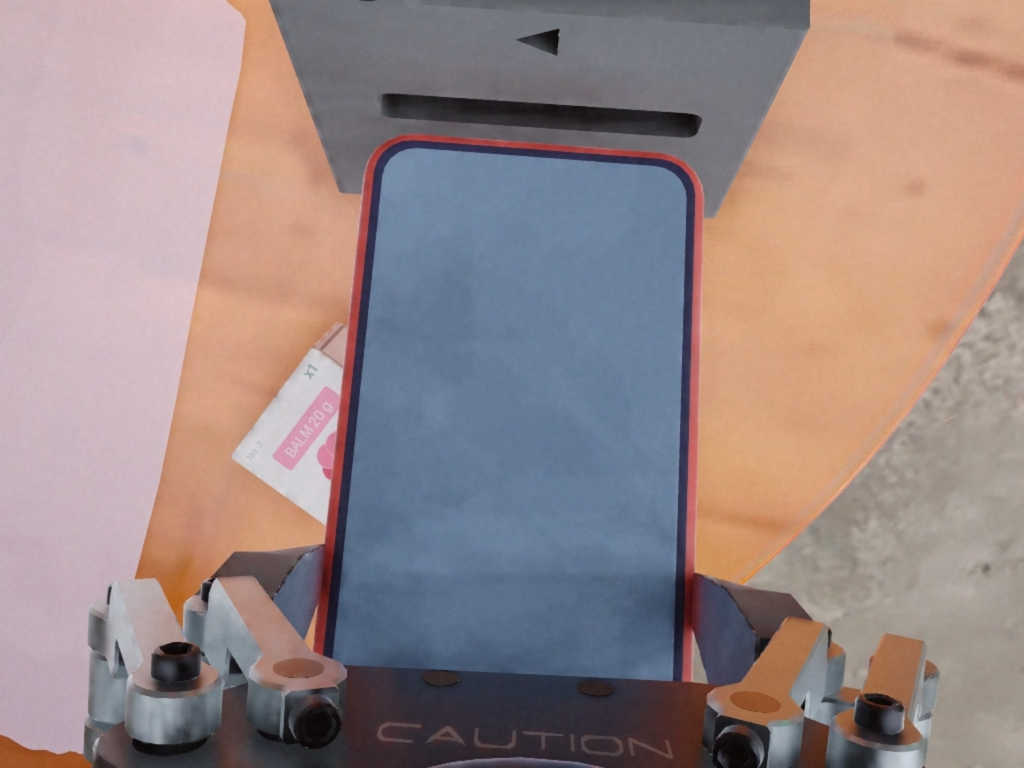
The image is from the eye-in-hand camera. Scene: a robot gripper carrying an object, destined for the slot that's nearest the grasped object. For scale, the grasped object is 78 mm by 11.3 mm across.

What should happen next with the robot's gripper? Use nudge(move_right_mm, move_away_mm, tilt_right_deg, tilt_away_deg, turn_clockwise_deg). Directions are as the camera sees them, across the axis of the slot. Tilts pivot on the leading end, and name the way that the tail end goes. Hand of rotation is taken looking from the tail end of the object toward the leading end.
nudge(0.0, 11.1, 0, 1, -1)
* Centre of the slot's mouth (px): (539, 115)
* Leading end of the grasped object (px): (536, 149)
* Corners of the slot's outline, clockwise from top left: (375, 92), (704, 114), (695, 138), (381, 117)
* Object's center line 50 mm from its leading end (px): (523, 356)
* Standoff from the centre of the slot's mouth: 14.5 mm
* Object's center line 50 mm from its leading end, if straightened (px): (522, 356)
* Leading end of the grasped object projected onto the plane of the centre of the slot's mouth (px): (540, 93)
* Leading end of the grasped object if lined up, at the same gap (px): (535, 170)
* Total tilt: 1°
